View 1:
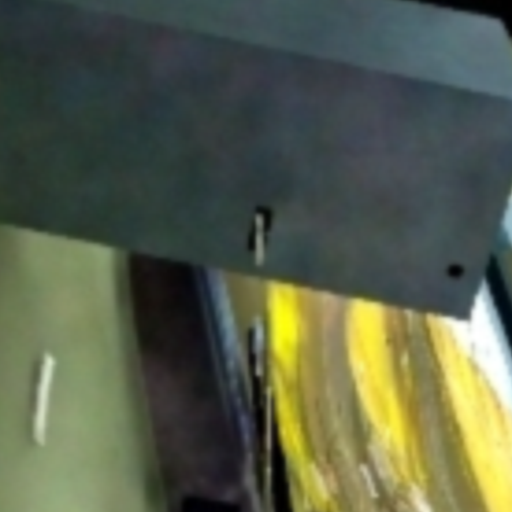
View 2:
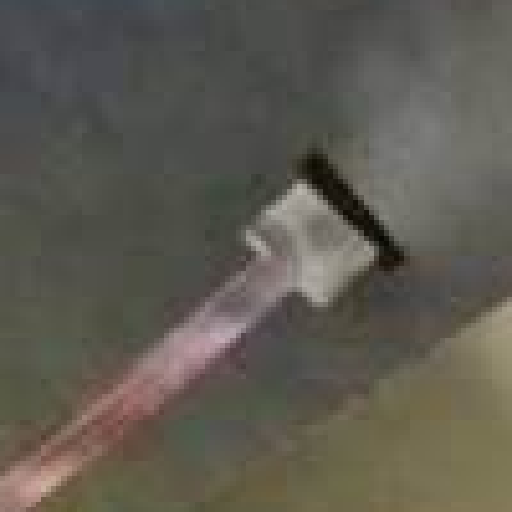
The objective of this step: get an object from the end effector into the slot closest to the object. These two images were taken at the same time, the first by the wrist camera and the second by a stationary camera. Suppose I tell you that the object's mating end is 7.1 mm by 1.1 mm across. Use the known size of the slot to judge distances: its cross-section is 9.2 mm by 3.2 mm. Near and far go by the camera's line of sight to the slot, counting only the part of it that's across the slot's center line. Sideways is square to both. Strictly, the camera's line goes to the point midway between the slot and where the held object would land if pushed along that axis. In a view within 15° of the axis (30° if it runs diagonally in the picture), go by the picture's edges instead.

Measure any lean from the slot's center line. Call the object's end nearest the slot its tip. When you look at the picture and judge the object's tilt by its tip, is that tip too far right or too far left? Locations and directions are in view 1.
The tip is too far left.
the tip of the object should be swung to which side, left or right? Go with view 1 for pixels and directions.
right
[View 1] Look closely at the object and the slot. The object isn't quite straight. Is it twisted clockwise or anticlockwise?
anticlockwise
